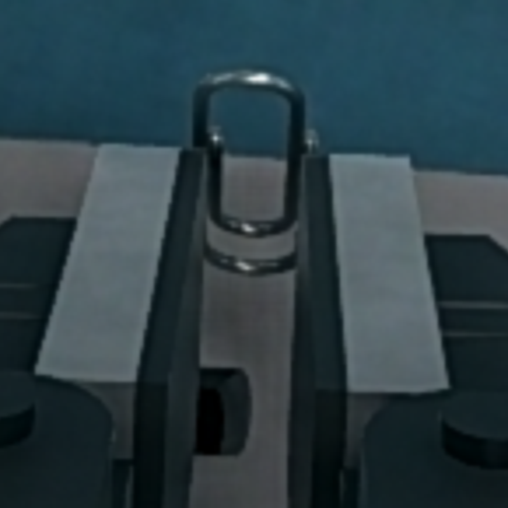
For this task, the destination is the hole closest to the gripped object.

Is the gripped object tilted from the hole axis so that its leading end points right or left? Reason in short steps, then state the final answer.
Leading end at (250, 270)
20 mm back along its center line: (253, 138)
If it were straight, that would be at (289, 230)
The difference has a component of 35.1 px left
At about 15.83 px/mm, that's 35.1 / 15.83 = 2.2 mm
Its rear end leans asin(2.2 / 20) = 6° that way, so its leading end points right
Answer: Right
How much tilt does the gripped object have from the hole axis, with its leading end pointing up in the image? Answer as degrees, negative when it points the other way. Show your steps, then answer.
Leading end at (250, 270)
20 mm back along its center line: (253, 138)
If it were straight, that would be at (289, 230)
The difference has a component of 93.2 px up in the image
At about 16.1 px/mm, that's 93.2 / 16.1 = 5.8 mm
Its rear end leans asin(5.8 / 20) = 17° that way, so its leading end points down in the image
Answer: -17
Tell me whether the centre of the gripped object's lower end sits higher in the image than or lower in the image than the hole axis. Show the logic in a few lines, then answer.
Leading end at (250, 270), hole at (158, 407)
Gap along the axis ≈ 3.3 mm
Pushed straight in, it lands at (244, 276)
Its miss has a component of 132.8 px up in the image
Scale that way ≈ 14.72 px/mm
Offset = 132.8 / 14.72 = 9.0 mm
Answer: Higher
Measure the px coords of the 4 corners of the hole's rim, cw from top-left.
(69, 357), (253, 369), (248, 457), (61, 446)
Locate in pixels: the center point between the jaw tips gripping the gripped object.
(245, 342)
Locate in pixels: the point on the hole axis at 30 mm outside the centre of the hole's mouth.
(204, 370)
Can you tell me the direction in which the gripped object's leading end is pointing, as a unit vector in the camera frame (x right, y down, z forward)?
[-0.04, 0.61, 0.79]
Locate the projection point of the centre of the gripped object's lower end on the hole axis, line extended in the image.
(163, 404)
